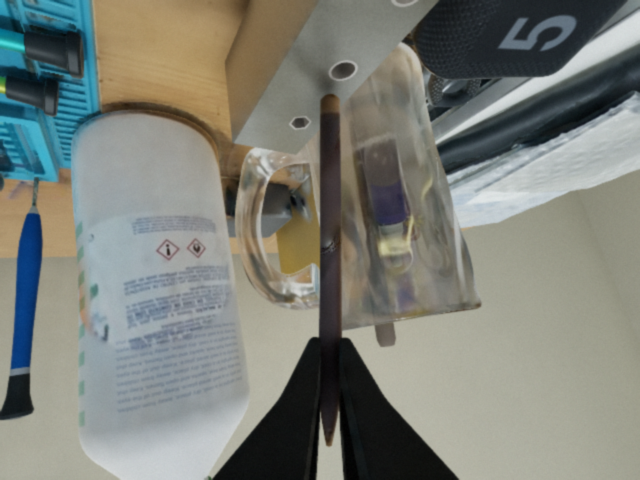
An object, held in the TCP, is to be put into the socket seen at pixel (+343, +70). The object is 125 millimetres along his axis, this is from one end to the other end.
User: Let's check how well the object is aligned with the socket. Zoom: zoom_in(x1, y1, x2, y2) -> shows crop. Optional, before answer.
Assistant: zoom_in(260, 20, 390, 150)
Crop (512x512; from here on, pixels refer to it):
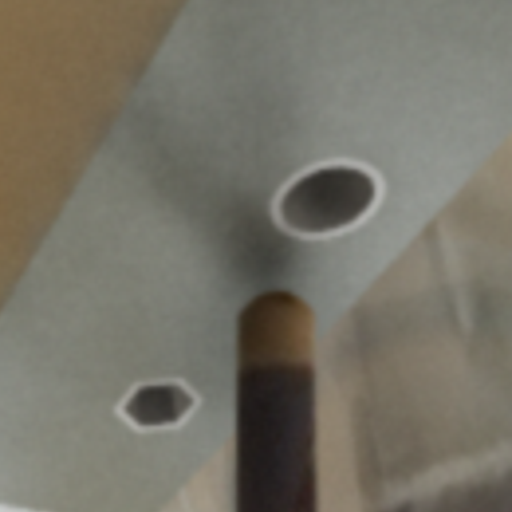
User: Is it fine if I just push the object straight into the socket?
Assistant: No. Tilt the object's rear end 10° right, pivoting on its leading end. Shift the object 7 mm right and 9 mm closer to the camera. Then slide it straight in.
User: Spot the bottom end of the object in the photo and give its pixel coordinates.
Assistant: [276, 308]
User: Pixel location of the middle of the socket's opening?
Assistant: [327, 200]
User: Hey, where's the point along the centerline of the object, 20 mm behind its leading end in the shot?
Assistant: [276, 483]
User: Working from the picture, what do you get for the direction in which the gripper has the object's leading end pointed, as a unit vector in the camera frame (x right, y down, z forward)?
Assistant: [0.01, -0.97, 0.25]
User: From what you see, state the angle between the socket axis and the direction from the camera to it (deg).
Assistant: 48°
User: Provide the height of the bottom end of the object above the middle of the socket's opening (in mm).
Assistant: 3 mm
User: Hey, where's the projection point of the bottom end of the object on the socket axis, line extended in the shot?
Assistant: [332, 224]
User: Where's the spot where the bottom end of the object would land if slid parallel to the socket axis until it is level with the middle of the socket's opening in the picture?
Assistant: [271, 285]
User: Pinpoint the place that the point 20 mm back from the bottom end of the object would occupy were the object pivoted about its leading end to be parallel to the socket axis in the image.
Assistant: [309, 478]
